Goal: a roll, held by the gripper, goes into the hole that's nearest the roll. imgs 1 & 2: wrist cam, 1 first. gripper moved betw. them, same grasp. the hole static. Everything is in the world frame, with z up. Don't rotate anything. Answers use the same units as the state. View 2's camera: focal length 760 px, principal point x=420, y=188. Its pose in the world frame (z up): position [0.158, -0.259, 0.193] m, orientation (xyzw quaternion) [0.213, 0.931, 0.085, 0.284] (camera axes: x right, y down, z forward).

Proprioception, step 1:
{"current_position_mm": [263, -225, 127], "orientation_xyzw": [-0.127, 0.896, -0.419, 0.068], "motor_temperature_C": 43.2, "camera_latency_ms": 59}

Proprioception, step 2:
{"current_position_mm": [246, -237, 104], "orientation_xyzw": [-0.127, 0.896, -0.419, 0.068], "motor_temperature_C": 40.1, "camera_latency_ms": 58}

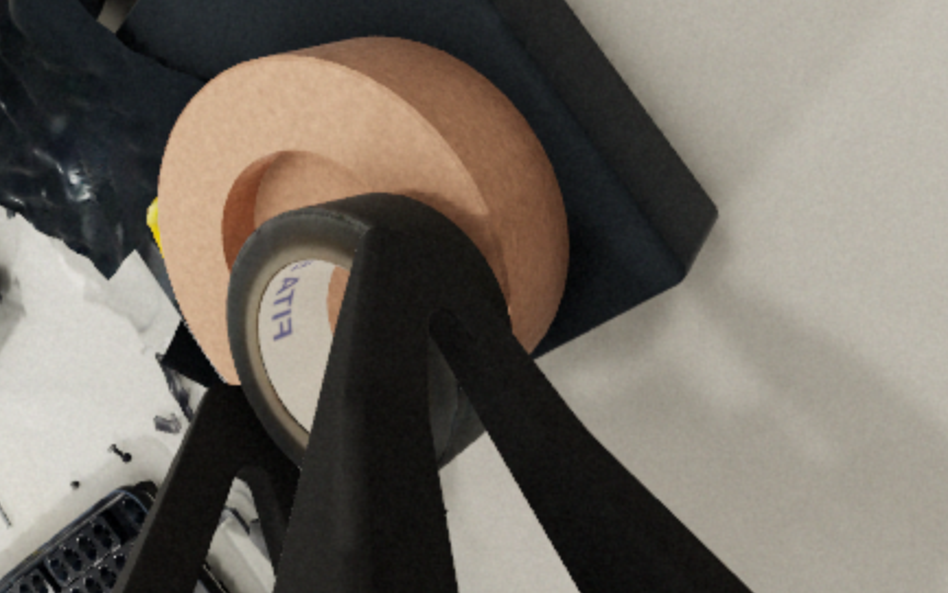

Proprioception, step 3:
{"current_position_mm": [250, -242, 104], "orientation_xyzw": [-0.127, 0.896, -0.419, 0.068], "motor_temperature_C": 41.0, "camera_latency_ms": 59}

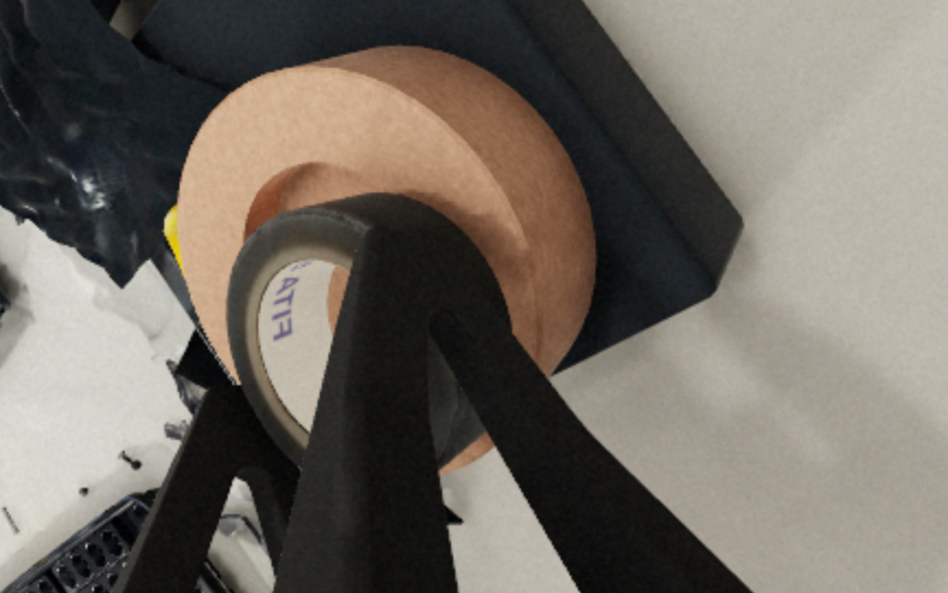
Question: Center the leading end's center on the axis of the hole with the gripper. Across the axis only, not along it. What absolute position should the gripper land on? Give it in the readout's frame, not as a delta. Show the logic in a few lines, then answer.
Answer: Now at [250, -242, 104]
Move by [17, -10, 0]
x: 250 + 17 = 267
y: -242 - 10 = -252
z: 104 + 0 = 104
Answer: [267, -252, 104]

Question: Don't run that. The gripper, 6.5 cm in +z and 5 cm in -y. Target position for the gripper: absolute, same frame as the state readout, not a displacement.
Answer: [250, -292, 169]

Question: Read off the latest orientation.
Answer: [-0.127, 0.896, -0.419, 0.068]
